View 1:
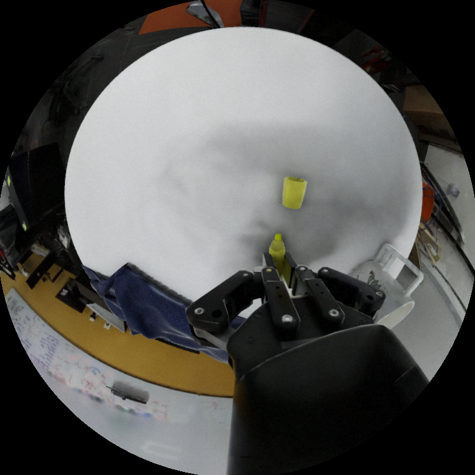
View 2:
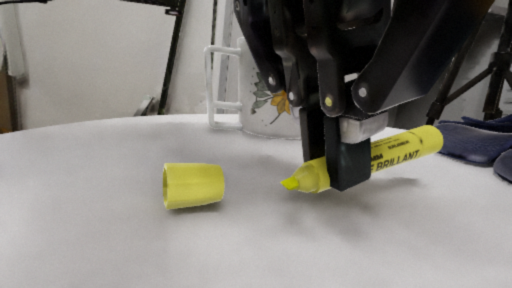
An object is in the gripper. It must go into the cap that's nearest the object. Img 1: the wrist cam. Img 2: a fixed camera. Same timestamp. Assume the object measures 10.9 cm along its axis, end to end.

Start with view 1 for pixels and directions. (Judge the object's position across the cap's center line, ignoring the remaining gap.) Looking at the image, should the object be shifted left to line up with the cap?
No

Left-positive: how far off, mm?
6 mm

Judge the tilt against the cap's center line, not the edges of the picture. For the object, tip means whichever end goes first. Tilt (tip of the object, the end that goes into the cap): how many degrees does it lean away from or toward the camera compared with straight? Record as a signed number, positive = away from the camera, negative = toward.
9°

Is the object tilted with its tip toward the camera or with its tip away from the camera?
It's tilted 9° with its tip away from the camera.

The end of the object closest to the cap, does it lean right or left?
It leans left.

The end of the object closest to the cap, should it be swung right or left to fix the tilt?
It should be swung right.
